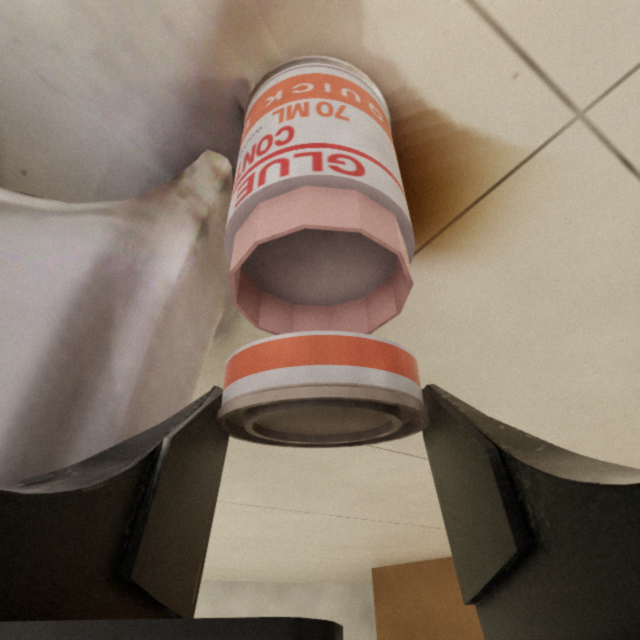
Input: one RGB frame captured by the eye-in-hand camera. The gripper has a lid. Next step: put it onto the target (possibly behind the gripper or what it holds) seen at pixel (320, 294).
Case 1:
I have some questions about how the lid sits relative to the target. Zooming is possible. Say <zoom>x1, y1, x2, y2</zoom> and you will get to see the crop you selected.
<zoom>110, 180, 430, 500</zoom>
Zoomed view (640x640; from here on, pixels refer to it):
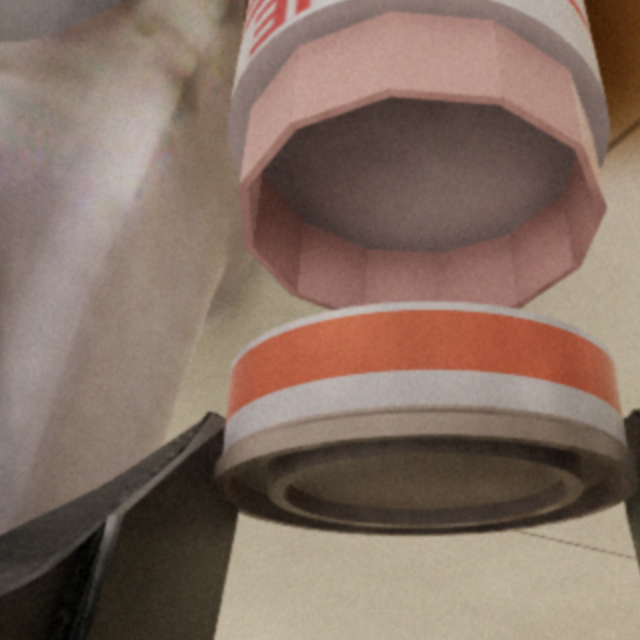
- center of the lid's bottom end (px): (424, 384)
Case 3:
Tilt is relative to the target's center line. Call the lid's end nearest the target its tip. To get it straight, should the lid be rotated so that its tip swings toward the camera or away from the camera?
Away from the camera
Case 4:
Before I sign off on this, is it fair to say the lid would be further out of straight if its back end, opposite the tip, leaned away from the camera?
Yes
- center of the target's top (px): (421, 229)
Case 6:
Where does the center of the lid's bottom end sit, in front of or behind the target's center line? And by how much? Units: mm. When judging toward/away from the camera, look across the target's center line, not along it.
behind, 23.9 mm
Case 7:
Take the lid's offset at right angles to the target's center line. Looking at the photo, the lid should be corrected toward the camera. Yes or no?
Yes
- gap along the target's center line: 16.5 mm
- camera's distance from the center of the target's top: 13.8 cm
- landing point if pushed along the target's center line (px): (422, 308)
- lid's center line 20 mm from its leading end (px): (426, 496)
